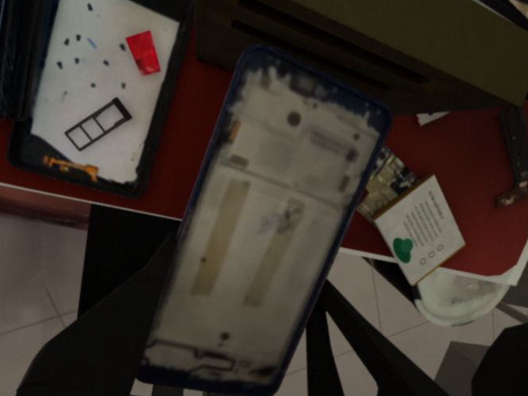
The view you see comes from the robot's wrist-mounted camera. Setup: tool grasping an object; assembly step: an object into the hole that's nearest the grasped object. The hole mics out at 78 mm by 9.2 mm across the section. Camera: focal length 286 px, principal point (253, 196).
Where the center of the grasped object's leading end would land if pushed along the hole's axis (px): (331, 65)
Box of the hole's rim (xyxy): [230, 18, 397, 91]
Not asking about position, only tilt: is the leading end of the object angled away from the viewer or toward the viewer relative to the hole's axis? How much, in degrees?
Away, 2 degrees
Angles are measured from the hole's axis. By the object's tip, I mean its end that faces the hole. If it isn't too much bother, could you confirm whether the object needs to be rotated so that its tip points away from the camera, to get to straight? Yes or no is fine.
No
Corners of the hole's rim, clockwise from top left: (232, 18), (397, 88), (384, 91), (230, 26)
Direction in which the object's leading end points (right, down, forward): [0.36, -0.93, -0.12]
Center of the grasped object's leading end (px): (327, 76)
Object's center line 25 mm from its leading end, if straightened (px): (308, 131)
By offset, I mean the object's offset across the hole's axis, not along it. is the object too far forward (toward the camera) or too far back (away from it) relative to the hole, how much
too far back, 2.3 mm
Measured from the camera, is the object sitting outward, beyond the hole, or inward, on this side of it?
Outward
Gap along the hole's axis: 4.9 mm
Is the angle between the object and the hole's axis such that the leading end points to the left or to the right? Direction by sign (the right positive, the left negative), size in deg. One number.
+3
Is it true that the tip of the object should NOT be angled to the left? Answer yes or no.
no
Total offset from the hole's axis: 7.1 mm
